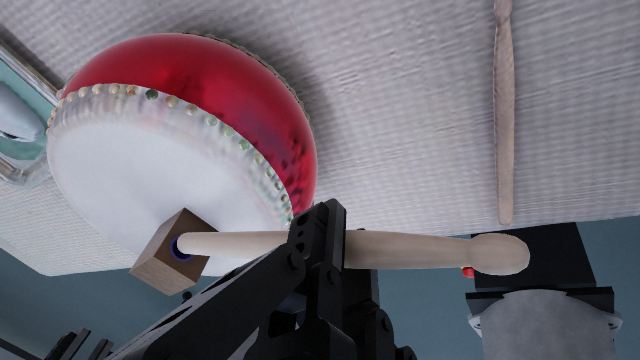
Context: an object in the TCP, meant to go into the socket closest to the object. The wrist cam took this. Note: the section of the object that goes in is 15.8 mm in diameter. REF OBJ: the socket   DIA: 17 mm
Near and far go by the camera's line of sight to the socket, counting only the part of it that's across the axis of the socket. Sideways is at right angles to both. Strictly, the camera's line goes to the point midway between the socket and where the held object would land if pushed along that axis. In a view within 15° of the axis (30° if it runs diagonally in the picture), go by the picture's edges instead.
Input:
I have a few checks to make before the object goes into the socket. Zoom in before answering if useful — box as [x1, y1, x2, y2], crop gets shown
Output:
[160, 200, 260, 300]
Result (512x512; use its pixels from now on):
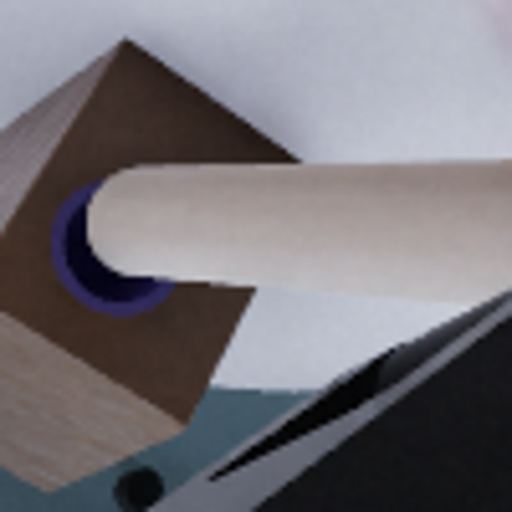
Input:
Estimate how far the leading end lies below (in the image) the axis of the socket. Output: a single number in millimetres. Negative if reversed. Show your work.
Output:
Leading end at (135, 220), socket at (118, 246)
Gap along the axis ≈ 7.1 mm
Pushed straight in, it lands at (112, 234)
Its miss has a component of 13.7 px toward the top of the picture
Scale that way ≈ 6.64 px/mm
Offset = 13.7 / 6.64 = 2.1 mm
Answer: -2.1
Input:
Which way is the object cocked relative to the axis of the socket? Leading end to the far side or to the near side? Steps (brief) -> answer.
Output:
Leading end at (135, 220)
50 mm back along its center line: (281, 226)
If it were straight, that would be at (315, 110)
The difference has a component of 77.7 px to the near side
At about 6.49 px/mm, that's 77.7 / 6.49 = 12.0 mm
Its rear end leans asin(12.0 / 50) = 14° that way, so its leading end points to the far side
Answer: far side
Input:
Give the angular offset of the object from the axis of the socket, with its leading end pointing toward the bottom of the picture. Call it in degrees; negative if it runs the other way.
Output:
-12
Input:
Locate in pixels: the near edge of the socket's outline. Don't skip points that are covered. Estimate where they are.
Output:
(72, 274)
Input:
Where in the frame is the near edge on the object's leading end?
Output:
(88, 245)
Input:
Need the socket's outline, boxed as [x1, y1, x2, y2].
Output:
[64, 192, 171, 302]
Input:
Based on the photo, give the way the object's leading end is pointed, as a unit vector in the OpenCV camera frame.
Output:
[-0.65, 0.11, 0.75]
